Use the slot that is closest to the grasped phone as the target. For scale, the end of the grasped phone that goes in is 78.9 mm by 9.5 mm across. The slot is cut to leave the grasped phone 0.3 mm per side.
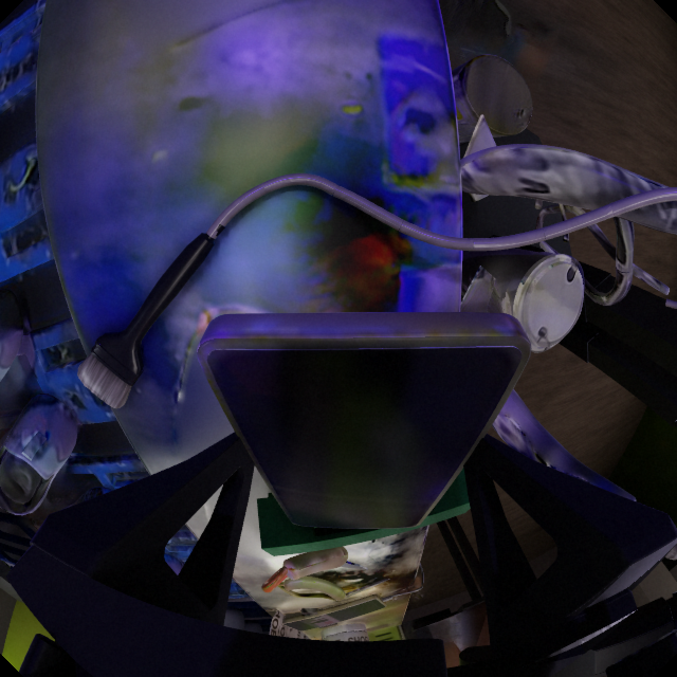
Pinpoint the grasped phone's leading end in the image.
(355, 522)

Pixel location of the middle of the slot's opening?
(374, 517)

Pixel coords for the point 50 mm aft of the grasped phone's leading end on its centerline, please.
(357, 498)

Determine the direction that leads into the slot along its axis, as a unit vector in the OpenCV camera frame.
[0.04, 0.73, 0.69]

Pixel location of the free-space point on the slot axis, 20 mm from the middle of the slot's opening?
(376, 509)

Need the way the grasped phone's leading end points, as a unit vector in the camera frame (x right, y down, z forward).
[0.03, 0.73, 0.68]

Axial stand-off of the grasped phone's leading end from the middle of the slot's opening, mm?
Unclear when looking along the axis: roughly 0 to 16 mm. A side view would help.

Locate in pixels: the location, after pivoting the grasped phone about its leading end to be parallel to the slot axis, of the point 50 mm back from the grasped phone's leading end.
(356, 499)

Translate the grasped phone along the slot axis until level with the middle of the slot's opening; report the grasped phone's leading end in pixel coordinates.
(355, 522)

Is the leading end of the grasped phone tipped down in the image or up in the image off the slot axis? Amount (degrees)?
down, 1°

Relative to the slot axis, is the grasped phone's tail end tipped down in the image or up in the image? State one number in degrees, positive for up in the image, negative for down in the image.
1

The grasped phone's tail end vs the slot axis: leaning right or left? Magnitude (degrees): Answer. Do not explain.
right, 1°

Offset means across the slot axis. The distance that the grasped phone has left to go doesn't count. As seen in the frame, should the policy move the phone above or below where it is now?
Above

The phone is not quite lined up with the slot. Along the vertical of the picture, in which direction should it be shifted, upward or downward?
Upward

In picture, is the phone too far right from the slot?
No

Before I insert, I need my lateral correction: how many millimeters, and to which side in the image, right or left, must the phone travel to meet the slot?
12 mm, right

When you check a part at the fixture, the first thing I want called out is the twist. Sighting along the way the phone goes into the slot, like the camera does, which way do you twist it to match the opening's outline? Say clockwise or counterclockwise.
counterclockwise

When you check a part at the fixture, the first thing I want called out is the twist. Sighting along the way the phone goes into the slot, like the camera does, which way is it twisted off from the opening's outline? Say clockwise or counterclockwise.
clockwise
